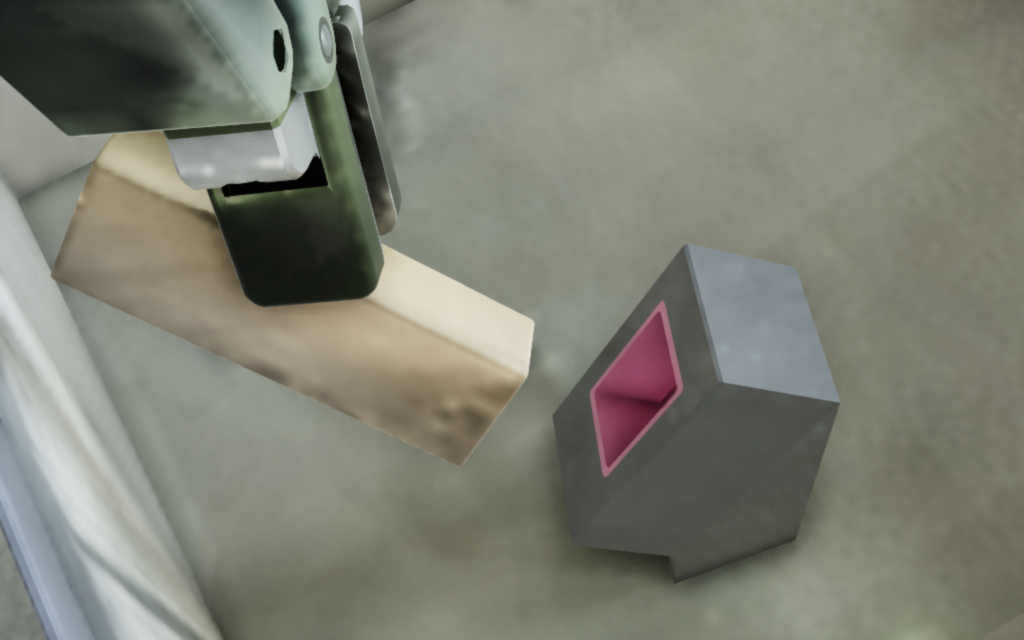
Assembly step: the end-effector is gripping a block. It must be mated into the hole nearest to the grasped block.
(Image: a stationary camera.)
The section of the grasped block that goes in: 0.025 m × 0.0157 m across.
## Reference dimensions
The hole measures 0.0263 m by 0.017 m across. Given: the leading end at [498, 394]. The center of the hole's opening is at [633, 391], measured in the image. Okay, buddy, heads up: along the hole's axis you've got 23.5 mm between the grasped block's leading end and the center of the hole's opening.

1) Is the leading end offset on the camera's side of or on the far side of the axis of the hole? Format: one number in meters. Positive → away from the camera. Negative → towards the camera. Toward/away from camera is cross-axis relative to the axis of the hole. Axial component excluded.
0.004
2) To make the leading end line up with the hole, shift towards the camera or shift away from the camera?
towards
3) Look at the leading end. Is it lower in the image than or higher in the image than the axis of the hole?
lower
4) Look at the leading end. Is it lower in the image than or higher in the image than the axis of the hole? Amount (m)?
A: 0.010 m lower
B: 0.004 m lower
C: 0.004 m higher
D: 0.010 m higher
B
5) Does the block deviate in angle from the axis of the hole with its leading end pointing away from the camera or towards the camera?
towards
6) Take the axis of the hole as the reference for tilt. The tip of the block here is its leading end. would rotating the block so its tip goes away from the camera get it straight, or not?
yes
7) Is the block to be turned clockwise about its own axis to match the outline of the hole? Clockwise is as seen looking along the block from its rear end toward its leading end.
yes
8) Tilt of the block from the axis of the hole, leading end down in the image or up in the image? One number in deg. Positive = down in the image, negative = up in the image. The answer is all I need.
15.6
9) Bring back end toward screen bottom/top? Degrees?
Toward screen bottom, 15.6°
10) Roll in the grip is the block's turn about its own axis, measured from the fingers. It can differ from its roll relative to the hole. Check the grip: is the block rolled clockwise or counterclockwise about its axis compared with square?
counterclockwise
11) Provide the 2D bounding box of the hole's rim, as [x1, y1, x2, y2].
[593, 309, 678, 469]
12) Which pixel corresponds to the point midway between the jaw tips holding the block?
[329, 258]
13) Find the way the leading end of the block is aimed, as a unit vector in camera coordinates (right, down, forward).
[0.88, 0.43, 0.23]
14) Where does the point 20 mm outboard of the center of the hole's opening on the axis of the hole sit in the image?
[530, 374]
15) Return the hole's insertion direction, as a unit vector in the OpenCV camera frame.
[0.91, 0.17, 0.37]
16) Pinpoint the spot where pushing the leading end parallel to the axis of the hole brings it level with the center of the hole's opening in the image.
[618, 413]
